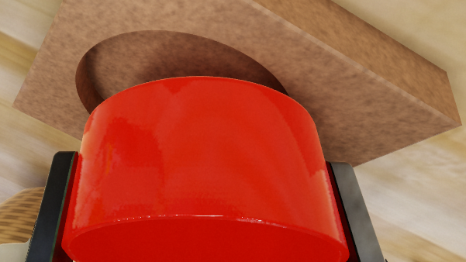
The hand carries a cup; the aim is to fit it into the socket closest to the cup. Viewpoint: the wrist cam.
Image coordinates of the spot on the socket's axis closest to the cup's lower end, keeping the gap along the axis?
(172, 133)

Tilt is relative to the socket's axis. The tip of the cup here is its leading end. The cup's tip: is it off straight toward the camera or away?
Toward, by 3°.

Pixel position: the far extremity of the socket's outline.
(169, 160)

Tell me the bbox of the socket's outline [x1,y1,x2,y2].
[75, 30, 294, 166]

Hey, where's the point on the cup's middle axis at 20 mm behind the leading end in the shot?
(198, 201)

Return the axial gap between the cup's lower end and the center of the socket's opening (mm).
9.4

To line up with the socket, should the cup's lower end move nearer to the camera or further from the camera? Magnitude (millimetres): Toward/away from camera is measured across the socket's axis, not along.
1.6 mm further

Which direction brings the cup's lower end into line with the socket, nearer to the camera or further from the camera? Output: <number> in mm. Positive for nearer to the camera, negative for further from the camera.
-1.6

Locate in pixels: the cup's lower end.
(196, 136)

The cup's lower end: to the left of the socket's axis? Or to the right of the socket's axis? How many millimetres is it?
7.7 mm right

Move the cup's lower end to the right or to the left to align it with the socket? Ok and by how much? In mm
7.7 mm left

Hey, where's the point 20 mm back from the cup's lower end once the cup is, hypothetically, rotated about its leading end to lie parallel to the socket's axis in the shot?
(184, 197)

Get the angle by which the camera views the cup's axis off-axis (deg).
63

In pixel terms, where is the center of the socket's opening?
(178, 109)

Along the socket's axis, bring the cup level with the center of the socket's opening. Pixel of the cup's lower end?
(201, 112)
